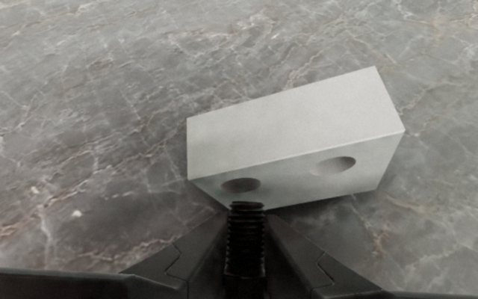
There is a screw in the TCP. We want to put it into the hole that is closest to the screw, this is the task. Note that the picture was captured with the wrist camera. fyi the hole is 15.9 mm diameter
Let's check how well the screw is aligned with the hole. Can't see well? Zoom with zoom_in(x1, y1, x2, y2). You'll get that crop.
zoom_in(190, 119, 370, 299)
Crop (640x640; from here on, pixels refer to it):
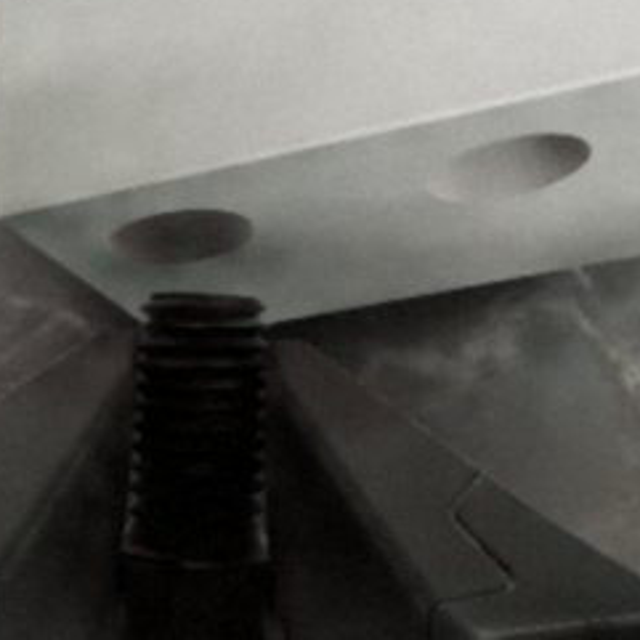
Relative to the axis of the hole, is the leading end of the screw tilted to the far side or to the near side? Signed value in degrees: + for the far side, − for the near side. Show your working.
If it were straight, the screw would be seen about 73° from end-on
It's seen about 86° from end-on
Its tail end leans 86 - 73 = 13° to the far side, so its leading end points to the near side
So: -13
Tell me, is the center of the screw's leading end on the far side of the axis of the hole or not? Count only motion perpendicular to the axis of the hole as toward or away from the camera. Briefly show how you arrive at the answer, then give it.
Leading end at [204, 296], hole at [181, 238]
Gap along the axis ≈ 5.1 mm
Pushed straight in, it lands at [199, 252]
Its miss has a component of 15.6 px to the far side
Scale that way ≈ 3.16 px/mm
Offset = 15.6 / 3.16 = 4.9 mm
So: Yes
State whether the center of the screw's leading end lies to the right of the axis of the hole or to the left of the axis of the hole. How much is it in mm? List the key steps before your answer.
Leading end at [204, 296], hole at [181, 238]
Gap along the axis ≈ 5.1 mm
Pushed straight in, it lands at [199, 252]
Its miss has a component of 16.1 px right
Scale that way ≈ 9.2 px/mm
Offset = 16.1 / 9.2 = 1.8 mm
So: Right, 1.8 mm
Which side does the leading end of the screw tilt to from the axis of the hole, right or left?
Right
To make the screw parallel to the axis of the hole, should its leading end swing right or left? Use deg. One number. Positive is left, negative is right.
10
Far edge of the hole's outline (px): [184, 262]
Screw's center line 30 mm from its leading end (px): [190, 600]
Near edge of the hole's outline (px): [177, 210]
